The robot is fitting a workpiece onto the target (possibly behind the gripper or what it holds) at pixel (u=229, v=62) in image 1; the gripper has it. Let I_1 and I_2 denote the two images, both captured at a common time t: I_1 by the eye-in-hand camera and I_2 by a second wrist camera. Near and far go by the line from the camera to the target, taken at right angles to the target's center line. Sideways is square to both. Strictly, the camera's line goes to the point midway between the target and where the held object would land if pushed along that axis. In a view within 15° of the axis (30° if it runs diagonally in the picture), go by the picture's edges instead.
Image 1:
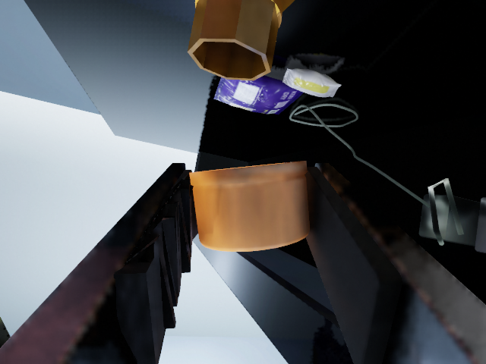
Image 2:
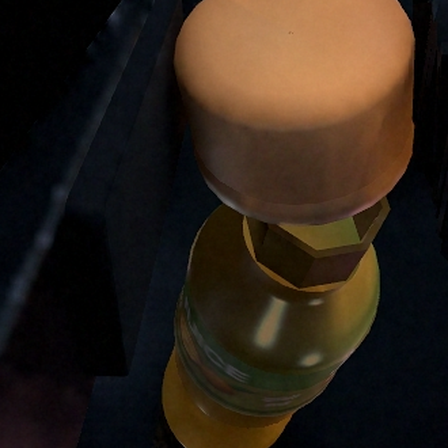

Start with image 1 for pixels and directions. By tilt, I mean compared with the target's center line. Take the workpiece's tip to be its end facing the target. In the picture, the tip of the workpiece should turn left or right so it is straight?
right
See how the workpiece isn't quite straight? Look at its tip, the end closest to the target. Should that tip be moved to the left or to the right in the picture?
Right
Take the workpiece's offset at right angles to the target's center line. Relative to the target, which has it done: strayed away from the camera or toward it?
toward
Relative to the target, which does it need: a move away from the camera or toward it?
away
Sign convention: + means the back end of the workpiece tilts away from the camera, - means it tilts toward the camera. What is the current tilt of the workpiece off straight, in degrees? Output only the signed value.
+6
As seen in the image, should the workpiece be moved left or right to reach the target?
Left
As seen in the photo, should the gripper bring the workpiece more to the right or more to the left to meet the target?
It should bring it more to the left.
